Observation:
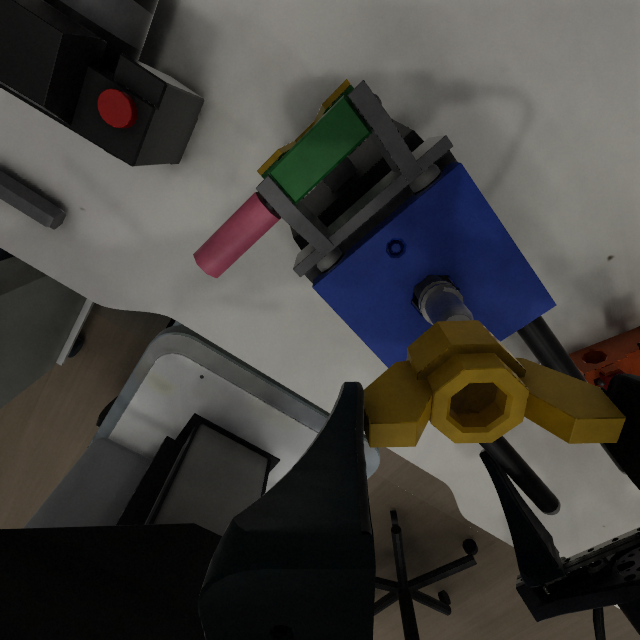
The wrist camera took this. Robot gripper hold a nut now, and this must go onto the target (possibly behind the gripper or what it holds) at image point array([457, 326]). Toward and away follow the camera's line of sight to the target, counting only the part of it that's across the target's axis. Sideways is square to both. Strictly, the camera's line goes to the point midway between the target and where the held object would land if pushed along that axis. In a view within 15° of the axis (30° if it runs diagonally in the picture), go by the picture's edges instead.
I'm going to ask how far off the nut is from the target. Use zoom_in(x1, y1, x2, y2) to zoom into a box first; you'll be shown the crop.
zoom_in(380, 310, 550, 480)
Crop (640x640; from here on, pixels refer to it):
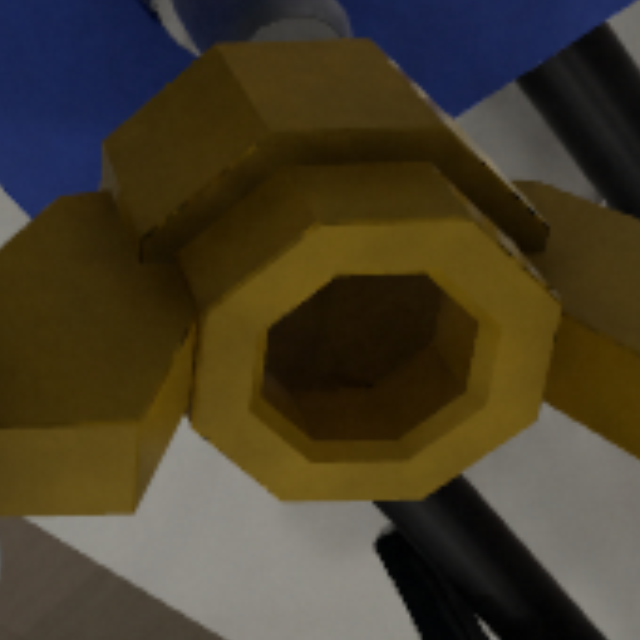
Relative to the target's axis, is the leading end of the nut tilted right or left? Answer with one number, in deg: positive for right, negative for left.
0
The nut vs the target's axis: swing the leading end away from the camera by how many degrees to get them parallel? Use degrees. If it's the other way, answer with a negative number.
-1
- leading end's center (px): (272, 195)
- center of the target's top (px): (291, 63)
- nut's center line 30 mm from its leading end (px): (387, 393)
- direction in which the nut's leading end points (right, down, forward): [0.03, -0.41, 0.91]
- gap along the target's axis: 22.6 mm
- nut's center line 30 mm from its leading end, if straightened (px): (390, 395)
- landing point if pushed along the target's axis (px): (210, 91)
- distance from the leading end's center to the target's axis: 9.3 mm
